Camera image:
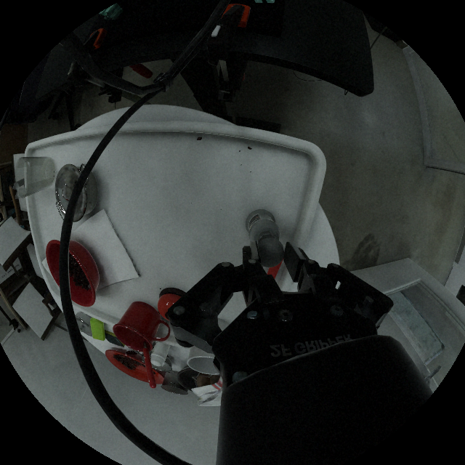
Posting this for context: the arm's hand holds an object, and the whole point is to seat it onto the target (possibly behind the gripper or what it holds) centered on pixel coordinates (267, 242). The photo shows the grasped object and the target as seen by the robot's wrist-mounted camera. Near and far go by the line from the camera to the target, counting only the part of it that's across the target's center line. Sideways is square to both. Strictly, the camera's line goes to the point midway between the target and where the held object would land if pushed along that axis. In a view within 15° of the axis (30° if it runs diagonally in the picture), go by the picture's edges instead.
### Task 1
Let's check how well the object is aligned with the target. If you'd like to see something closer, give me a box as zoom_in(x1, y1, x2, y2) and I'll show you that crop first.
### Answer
zoom_in(200, 200, 300, 300)
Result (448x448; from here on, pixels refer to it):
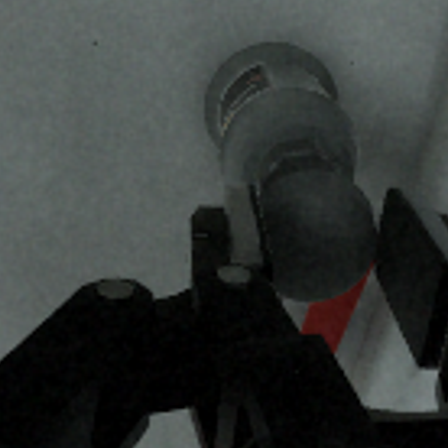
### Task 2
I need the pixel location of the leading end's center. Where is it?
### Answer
[309, 231]
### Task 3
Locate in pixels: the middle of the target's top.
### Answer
[303, 191]
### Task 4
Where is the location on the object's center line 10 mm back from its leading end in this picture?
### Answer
[317, 253]
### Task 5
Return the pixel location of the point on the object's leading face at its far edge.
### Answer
[327, 283]
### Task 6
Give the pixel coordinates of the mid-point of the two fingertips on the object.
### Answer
[315, 227]
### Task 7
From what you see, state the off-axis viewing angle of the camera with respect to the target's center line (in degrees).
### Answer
26
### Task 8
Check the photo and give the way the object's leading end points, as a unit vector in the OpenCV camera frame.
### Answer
[0.02, -0.37, 0.93]
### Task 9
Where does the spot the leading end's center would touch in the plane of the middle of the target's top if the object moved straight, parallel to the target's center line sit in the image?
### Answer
[294, 188]
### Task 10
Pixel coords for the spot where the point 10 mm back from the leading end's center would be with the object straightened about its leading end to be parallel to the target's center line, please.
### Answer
[316, 252]
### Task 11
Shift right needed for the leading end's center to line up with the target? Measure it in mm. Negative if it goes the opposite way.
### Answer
1.7
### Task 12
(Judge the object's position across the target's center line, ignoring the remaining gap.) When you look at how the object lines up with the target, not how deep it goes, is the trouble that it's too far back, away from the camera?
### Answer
No
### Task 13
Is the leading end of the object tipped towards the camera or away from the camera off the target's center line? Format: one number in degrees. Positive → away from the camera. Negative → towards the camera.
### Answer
-1
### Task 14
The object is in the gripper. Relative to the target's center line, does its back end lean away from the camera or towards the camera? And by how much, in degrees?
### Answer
1° away
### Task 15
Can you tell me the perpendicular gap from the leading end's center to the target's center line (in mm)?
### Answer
2.4
